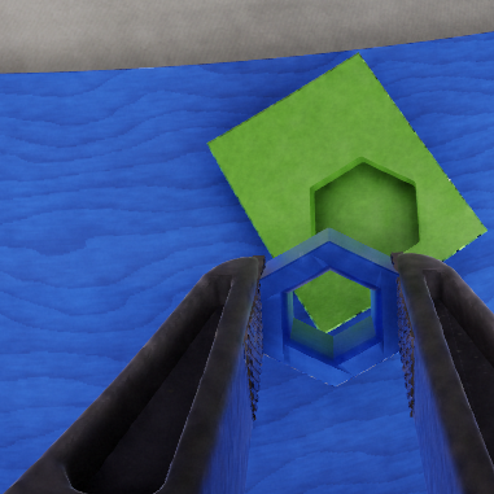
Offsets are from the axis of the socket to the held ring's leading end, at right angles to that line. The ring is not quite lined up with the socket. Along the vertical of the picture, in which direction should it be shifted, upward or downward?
Upward
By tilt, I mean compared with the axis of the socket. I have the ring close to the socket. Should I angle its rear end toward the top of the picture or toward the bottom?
Top
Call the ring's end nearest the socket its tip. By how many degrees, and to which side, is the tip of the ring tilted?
6.5° to the left
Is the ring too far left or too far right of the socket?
left
